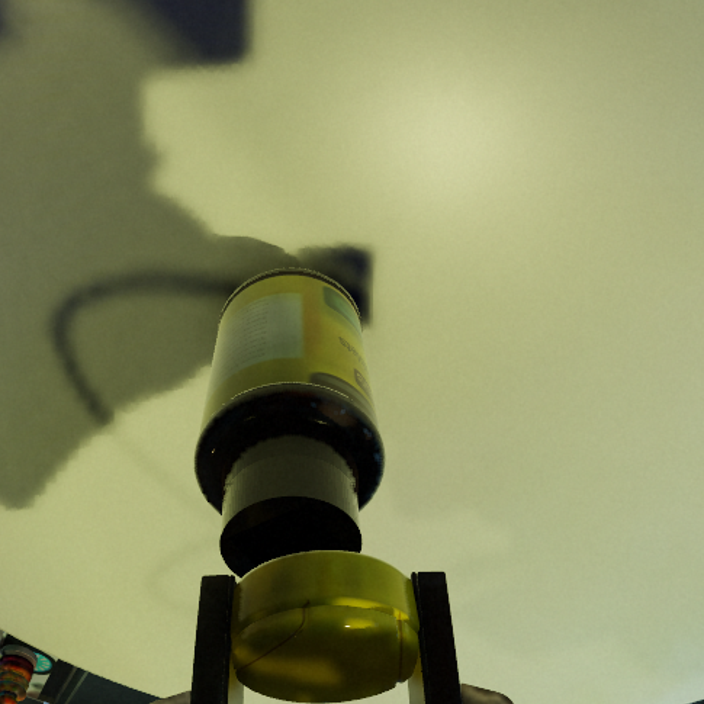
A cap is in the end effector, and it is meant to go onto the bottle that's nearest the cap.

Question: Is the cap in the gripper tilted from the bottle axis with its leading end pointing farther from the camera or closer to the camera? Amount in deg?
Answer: 5° closer
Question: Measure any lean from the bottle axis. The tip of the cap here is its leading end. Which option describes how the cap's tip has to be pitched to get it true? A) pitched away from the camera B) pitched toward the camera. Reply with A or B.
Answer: A
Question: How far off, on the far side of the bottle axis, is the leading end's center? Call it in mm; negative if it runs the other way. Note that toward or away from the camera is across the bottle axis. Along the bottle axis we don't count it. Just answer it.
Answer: 2
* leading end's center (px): (323, 603)
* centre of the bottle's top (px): (290, 548)
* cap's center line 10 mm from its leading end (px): (325, 644)
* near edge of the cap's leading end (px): (324, 550)
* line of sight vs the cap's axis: 60°
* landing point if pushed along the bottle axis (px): (320, 551)
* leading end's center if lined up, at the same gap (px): (291, 600)
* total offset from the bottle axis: 7 mm
